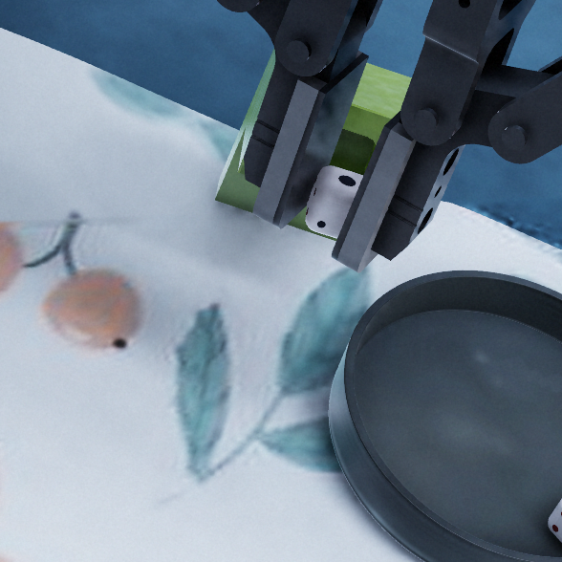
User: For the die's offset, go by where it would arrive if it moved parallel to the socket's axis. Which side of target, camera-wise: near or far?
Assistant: Near.

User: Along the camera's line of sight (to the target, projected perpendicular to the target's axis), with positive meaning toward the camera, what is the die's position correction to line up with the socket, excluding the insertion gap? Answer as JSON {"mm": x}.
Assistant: {"mm": -2.5}

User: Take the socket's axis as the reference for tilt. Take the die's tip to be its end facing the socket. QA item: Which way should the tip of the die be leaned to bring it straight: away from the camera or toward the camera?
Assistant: The tip should be leaned 6° away from the camera.

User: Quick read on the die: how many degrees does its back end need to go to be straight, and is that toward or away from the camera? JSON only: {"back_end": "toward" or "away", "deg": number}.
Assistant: {"back_end": "toward", "deg": 6}

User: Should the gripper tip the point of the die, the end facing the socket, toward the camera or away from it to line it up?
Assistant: Away from it
